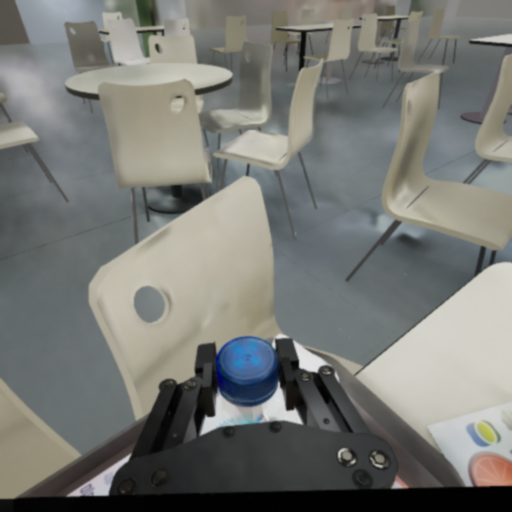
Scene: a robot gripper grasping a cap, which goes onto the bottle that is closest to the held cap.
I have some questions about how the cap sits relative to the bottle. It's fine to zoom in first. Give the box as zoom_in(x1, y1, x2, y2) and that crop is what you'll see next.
zoom_in(200, 350, 300, 450)
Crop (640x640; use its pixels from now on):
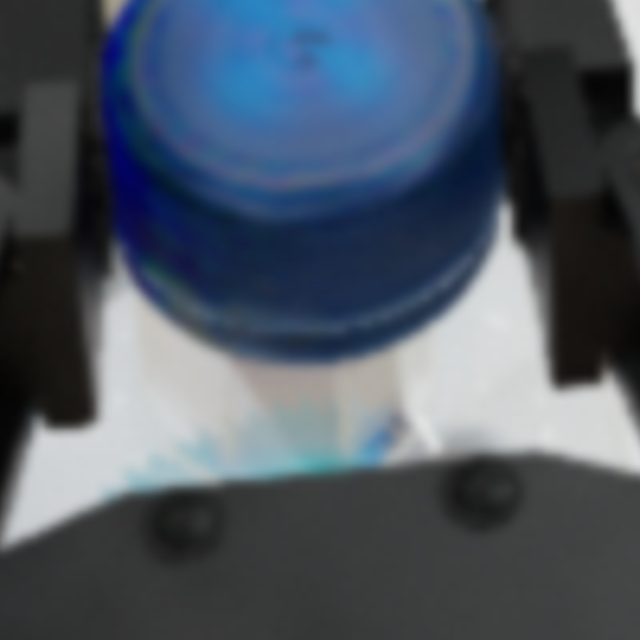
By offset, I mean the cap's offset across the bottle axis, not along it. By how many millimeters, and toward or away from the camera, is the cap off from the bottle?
1.8 mm toward the camera.
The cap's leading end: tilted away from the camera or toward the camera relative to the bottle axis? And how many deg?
Toward, 7°
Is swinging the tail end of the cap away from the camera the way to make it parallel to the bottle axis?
No
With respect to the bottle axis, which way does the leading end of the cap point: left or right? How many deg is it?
0°
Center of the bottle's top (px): [284, 240]
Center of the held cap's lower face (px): [307, 195]
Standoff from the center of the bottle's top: 9.3 mm
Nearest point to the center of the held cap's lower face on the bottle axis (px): [281, 177]
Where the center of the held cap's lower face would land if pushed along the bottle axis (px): [309, 258]
